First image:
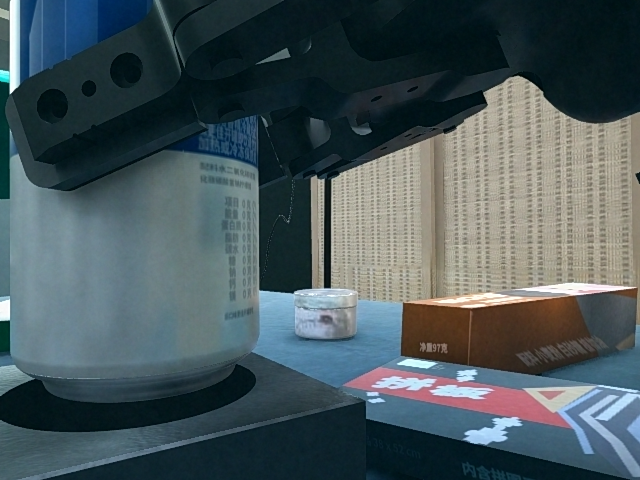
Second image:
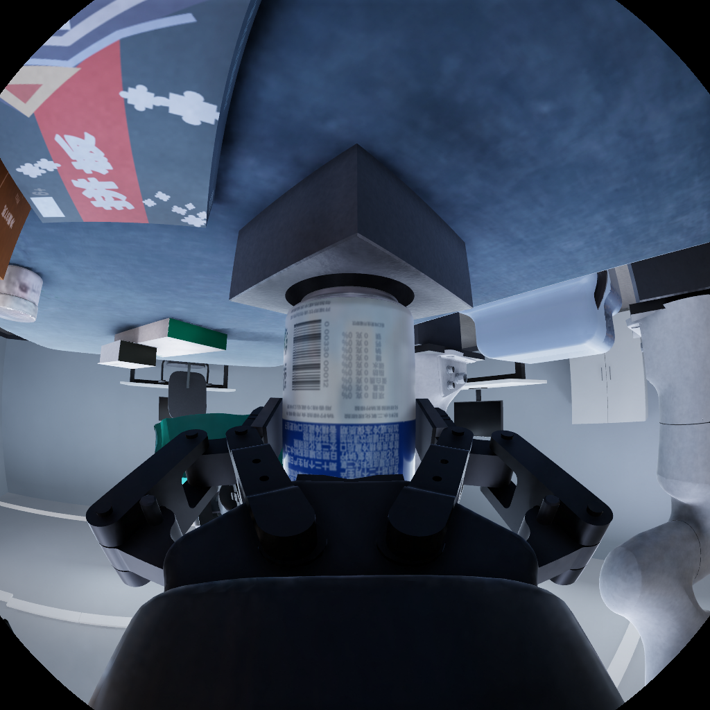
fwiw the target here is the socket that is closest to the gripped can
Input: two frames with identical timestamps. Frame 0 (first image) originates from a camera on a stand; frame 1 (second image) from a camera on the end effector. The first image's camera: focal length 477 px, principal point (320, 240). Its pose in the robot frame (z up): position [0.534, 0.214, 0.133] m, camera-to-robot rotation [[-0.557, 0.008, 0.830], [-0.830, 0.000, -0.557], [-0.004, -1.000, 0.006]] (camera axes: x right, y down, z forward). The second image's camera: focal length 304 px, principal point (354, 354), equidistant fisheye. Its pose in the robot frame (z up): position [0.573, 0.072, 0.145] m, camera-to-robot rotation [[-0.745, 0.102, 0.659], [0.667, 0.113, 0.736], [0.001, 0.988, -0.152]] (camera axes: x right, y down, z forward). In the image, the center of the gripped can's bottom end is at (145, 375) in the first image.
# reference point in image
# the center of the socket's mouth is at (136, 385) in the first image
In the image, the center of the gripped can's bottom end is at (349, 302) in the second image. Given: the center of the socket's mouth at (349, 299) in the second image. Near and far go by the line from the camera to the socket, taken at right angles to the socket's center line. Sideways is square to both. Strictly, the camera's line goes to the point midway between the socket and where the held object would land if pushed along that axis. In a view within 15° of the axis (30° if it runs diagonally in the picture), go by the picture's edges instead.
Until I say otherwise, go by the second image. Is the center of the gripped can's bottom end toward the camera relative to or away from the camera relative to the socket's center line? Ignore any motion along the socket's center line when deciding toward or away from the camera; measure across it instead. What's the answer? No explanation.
toward

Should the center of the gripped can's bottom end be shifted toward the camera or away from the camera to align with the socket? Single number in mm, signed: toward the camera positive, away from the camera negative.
-2.7

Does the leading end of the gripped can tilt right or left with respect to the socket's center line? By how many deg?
0°

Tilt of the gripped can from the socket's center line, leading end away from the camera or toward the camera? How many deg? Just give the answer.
0°
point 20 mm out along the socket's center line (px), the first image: (136, 314)
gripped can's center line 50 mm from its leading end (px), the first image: (144, 197)
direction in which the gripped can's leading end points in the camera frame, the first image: [0.01, 1.00, -0.01]
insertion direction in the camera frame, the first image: [0.00, 1.00, -0.01]
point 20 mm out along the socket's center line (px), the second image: (349, 336)
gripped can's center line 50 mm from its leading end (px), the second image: (349, 402)
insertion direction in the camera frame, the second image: [0.00, -0.99, 0.15]
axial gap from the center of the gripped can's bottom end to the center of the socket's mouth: 2.9 mm
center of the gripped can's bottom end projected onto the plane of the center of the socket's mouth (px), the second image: (349, 297)
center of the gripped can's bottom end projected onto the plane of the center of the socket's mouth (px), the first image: (145, 385)
